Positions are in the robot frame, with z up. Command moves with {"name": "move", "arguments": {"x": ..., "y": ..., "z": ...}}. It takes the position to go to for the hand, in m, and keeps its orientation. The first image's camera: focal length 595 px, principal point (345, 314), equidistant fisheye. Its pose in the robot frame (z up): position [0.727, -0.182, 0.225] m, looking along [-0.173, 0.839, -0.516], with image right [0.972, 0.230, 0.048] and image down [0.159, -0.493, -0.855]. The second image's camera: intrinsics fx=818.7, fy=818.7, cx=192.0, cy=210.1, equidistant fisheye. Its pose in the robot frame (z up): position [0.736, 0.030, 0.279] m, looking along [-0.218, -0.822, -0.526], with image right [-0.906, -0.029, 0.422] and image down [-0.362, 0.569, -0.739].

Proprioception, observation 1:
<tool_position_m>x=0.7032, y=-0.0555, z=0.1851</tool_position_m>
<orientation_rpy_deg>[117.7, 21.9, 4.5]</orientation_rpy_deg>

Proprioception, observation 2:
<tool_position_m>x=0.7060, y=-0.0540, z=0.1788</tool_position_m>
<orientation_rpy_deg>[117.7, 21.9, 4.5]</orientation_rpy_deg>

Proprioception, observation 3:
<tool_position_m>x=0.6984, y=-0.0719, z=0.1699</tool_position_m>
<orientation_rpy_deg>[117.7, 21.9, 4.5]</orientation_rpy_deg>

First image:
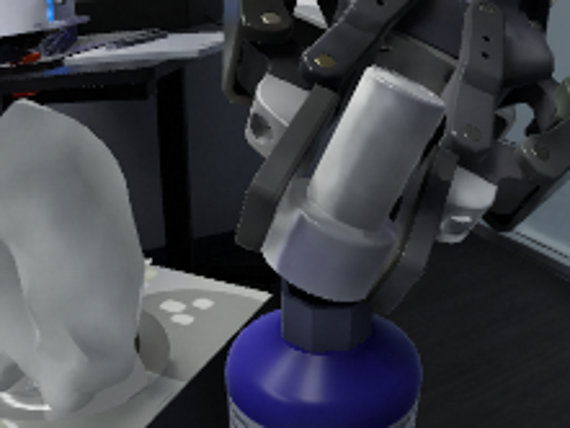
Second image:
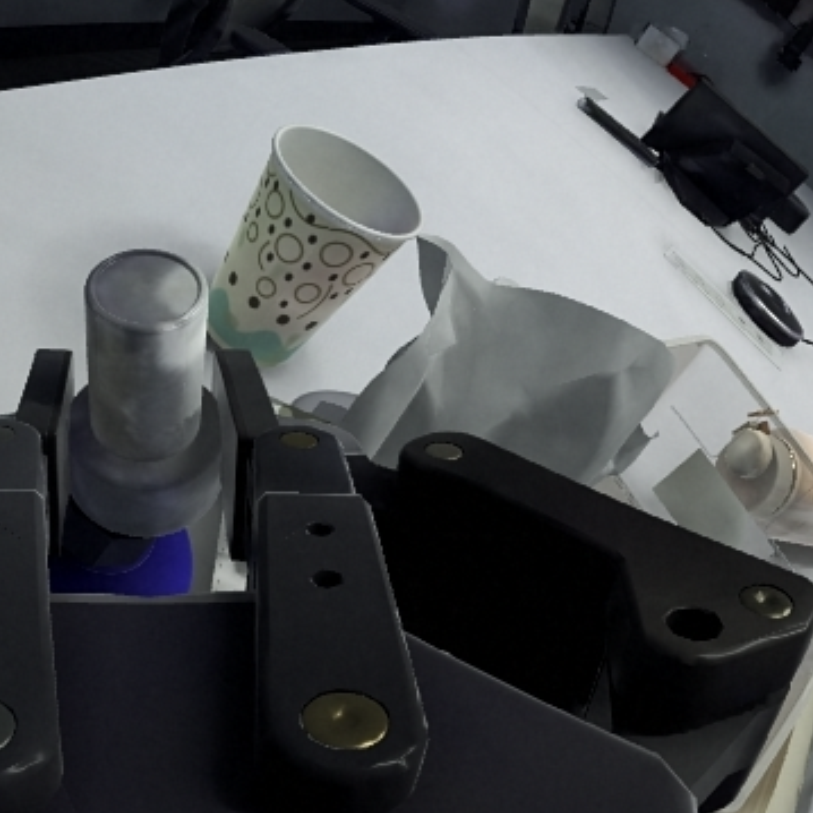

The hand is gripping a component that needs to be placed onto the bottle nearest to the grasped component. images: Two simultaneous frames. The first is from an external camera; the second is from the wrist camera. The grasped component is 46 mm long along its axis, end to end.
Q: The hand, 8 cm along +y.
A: {"name": "move", "arguments": {"x": 0.6984, "y": 0.0081, "z": 0.1699}}
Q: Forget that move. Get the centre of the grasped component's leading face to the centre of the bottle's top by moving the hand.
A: {"name": "move", "arguments": {"x": 0.7008, "y": -0.0712, "z": 0.1639}}
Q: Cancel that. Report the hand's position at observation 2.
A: x=0.7060, y=-0.0540, z=0.1788
